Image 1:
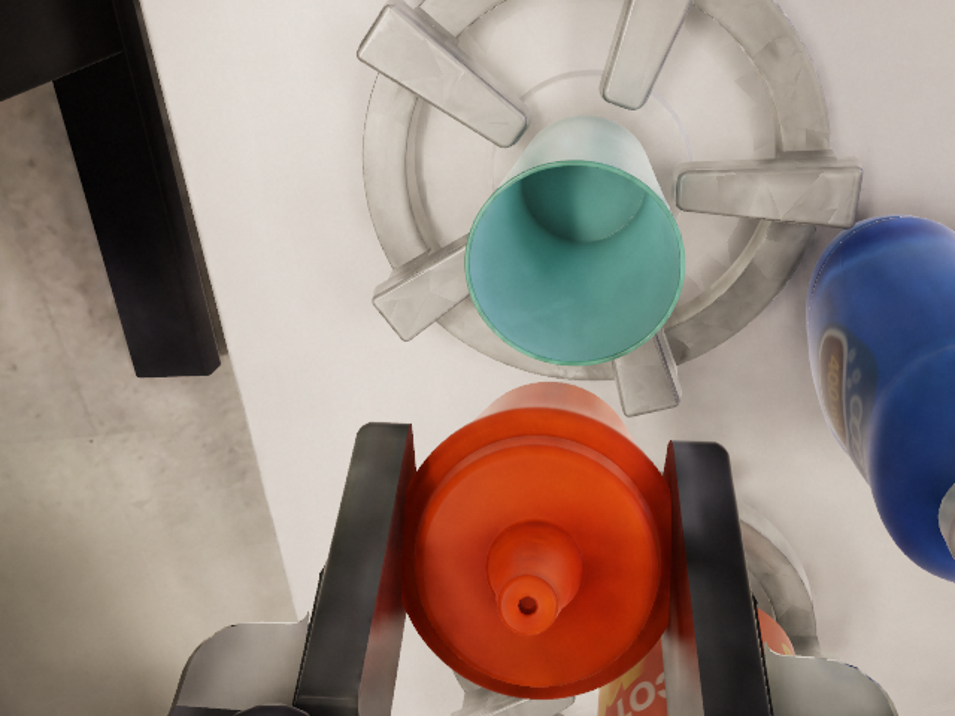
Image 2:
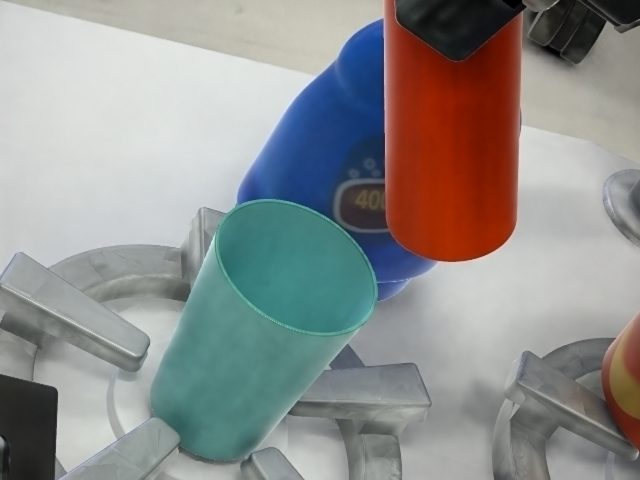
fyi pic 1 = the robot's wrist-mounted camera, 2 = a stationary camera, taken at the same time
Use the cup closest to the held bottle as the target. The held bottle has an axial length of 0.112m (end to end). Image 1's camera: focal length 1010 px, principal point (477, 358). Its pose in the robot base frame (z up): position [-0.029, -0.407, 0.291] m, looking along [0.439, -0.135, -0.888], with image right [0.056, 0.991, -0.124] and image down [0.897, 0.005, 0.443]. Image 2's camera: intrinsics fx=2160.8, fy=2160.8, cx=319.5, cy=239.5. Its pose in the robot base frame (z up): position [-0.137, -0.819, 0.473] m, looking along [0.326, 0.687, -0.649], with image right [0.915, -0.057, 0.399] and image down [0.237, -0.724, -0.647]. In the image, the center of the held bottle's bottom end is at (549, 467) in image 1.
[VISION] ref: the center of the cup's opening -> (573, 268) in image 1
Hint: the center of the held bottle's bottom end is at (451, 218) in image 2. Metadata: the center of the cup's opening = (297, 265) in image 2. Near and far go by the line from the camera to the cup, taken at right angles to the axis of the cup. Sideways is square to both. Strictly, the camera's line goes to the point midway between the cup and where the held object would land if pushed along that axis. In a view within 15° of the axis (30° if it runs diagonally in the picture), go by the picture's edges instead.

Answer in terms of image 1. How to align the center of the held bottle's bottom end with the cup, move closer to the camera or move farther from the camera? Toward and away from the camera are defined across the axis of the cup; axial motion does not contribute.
Closer
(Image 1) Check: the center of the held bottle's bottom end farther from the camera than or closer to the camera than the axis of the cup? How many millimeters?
Farther, 29.8 mm
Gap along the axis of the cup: 35.0 mm
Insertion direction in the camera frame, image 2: [-0.40, 0.65, 0.65]
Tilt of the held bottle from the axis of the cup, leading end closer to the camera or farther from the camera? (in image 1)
Farther
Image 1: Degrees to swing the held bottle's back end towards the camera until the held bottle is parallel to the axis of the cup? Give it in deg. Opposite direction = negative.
-26
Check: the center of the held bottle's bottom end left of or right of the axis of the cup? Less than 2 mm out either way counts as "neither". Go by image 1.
neither
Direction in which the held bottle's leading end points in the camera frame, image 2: [0.04, 0.72, 0.69]
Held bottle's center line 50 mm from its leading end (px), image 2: (452, 73)
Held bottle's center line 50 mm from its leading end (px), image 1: (543, 506)
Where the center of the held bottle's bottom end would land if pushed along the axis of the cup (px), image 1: (558, 386)
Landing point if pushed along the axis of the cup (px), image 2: (396, 301)
